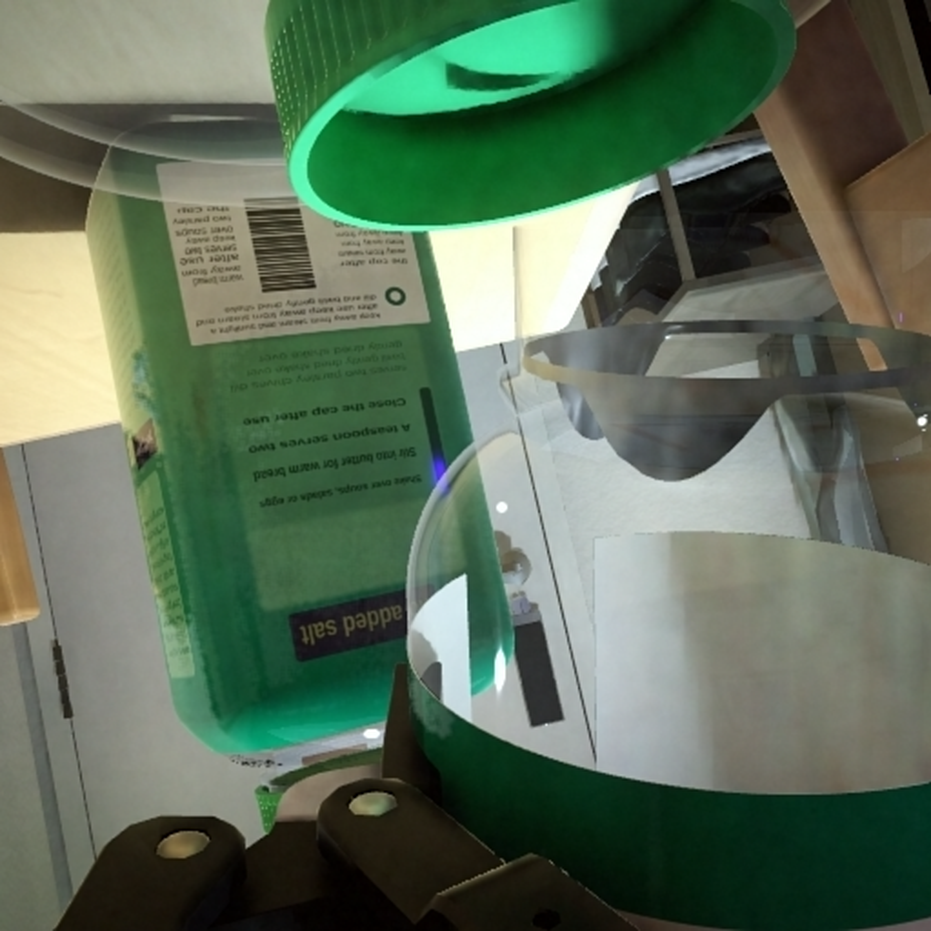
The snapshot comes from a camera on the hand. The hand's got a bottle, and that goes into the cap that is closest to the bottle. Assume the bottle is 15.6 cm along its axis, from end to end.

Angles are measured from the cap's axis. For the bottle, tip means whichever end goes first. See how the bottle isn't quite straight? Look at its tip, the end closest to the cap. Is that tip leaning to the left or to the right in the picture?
Right

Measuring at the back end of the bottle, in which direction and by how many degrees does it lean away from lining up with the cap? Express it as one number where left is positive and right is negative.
+13.9°

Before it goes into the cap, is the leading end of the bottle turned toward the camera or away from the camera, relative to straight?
toward

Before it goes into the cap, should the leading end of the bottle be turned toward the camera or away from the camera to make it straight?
away

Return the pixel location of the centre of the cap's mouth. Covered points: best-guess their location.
(539, 127)

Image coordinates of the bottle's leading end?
(730, 218)

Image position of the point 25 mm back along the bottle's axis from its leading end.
(726, 429)

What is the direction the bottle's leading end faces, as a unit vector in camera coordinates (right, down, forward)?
[-0.04, -0.97, -0.24]

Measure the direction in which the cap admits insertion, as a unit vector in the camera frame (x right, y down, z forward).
[-0.21, -0.97, 0.11]

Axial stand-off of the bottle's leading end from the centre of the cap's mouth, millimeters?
15.6 mm

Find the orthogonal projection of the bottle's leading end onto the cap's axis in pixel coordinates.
(568, 253)

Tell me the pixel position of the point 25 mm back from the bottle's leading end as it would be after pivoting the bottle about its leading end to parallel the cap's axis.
(783, 427)

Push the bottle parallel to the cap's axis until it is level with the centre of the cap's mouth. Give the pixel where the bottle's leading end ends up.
(698, 92)
